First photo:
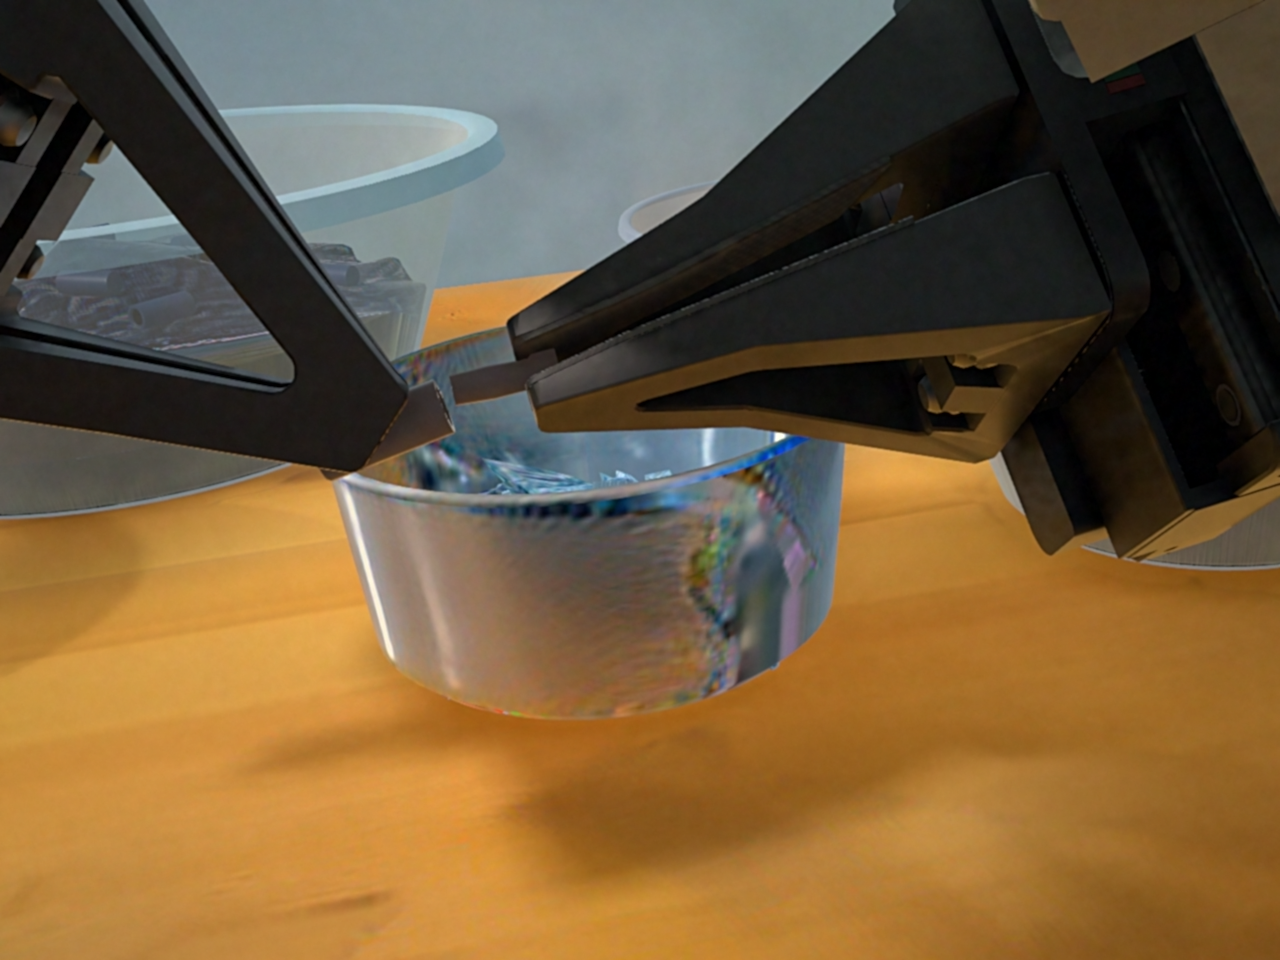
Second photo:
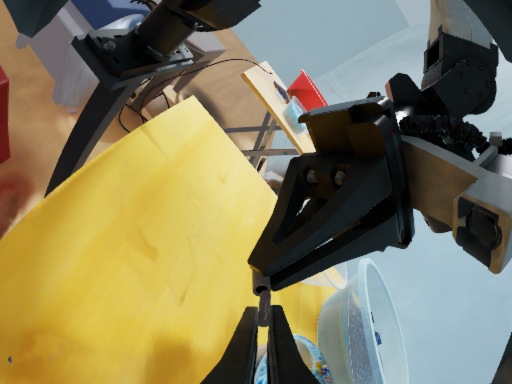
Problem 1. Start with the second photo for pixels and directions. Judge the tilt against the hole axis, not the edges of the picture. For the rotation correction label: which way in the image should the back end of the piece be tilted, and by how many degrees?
Right, 7°
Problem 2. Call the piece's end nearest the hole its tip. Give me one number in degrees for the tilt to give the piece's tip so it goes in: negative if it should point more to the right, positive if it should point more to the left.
+7°
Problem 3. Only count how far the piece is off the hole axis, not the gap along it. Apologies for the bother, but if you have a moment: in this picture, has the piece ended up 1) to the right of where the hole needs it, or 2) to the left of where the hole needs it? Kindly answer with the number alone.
1
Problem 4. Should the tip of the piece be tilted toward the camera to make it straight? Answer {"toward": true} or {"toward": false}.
{"toward": false}
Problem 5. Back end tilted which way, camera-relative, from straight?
Away from the camera.
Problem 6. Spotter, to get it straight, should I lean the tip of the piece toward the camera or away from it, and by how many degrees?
Away from the camera, 8°
